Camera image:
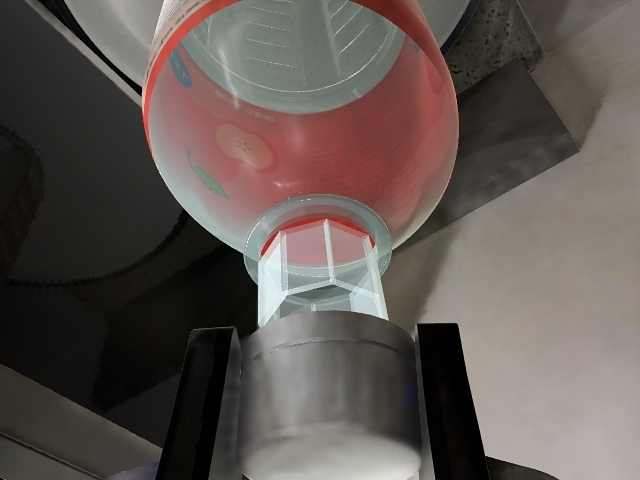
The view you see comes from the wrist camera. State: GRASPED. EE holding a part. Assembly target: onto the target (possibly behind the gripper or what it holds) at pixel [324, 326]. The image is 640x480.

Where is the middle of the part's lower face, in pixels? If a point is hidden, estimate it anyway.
[329, 355]
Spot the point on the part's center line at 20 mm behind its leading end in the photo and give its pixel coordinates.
[331, 467]
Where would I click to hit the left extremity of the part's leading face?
[243, 358]
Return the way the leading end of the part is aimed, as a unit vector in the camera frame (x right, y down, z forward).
[-0.01, -0.78, 0.63]
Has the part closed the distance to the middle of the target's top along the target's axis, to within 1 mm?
No
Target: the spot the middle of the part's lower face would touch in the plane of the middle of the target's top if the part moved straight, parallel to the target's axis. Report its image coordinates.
[325, 315]
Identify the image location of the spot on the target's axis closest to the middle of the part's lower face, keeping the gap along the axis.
[328, 366]
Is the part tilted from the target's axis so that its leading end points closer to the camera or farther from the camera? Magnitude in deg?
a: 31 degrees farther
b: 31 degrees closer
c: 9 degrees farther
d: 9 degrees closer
d
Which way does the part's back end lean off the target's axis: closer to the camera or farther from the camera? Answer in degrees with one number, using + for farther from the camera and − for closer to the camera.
9
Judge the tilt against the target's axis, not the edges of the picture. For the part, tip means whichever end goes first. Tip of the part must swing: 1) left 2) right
1
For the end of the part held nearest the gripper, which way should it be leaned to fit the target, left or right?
right
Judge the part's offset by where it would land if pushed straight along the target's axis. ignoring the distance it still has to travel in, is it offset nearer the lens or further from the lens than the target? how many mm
nearer the lens, 3.2 mm
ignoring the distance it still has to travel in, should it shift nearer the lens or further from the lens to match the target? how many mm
further from the lens, 3.2 mm
